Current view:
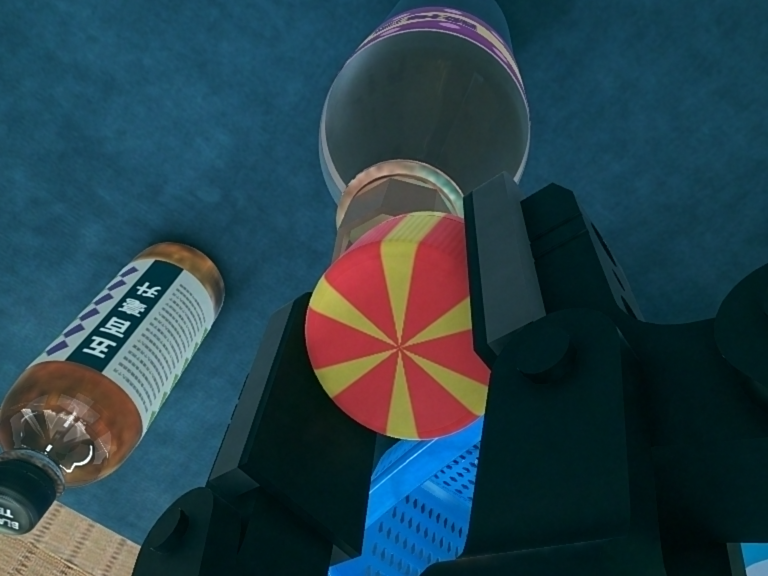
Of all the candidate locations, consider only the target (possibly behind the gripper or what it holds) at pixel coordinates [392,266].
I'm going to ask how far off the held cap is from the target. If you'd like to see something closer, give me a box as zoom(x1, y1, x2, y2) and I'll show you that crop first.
zoom(210, 140, 590, 520)
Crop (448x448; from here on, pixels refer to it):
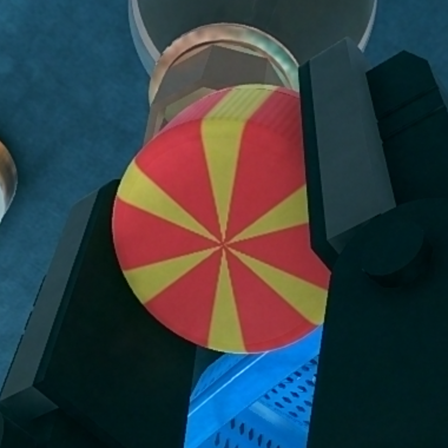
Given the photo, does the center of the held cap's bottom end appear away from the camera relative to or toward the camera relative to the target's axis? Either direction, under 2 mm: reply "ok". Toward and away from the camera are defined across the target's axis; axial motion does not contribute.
toward
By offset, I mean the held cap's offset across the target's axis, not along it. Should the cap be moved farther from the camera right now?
Yes
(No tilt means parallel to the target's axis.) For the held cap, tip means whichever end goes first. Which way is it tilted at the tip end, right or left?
right
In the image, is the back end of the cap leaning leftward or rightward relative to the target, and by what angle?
Leftward, 12°
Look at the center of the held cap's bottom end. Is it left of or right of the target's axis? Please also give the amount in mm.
right, 8.1 mm
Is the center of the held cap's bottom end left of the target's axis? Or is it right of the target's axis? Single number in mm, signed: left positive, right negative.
-8.1
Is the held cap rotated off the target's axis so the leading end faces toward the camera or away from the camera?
away
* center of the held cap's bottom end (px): [260, 198]
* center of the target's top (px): [215, 149]
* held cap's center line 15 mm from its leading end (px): [230, 235]
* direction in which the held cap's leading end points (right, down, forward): [0.30, -0.27, 0.91]
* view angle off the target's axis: 30°
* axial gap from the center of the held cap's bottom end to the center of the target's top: 23.4 mm
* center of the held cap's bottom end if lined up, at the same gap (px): [196, 230]
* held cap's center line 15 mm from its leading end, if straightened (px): [251, 266]
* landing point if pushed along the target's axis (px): [270, 119]
